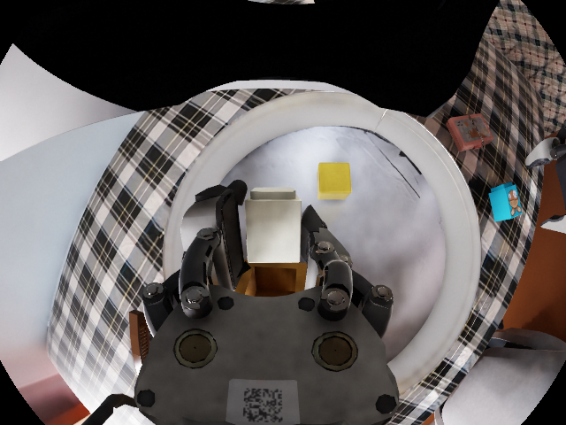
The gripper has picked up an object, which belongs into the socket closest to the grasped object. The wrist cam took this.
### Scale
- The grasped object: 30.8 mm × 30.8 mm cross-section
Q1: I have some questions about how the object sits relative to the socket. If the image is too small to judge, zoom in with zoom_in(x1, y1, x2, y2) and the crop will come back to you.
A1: zoom_in(160, 140, 360, 340)
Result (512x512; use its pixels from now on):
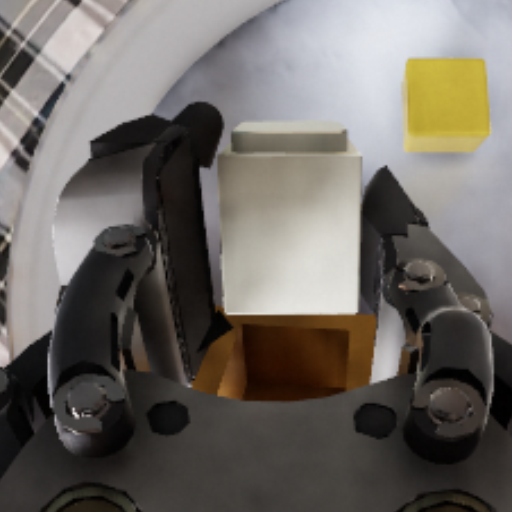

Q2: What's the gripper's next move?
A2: Tilt the object's rear end 13° towards the camera, pivoting on its leading end. Twist it 7° clockwise, as seen from its rear end. Move the object 2.1 mm left. Then guide it straight in.

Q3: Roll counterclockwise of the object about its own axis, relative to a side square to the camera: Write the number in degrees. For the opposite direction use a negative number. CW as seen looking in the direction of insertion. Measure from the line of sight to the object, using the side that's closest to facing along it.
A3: -1

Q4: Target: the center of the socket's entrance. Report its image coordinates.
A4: (287, 363)

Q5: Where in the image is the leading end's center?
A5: (291, 289)

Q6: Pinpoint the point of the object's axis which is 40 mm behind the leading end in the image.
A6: (290, 130)

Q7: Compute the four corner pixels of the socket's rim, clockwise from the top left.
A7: (240, 323), (350, 329), (344, 410), (215, 400)

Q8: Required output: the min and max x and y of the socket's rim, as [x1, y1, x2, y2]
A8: [215, 323, 350, 410]

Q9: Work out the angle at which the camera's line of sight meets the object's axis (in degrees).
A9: 68°

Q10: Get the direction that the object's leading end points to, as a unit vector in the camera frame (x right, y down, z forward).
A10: [0.00, 0.98, 0.20]

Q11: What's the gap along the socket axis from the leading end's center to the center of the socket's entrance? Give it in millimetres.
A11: 25.5 mm

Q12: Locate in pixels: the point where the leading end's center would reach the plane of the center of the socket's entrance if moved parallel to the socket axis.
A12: (294, 364)

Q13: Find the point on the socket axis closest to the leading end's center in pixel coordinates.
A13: (283, 288)
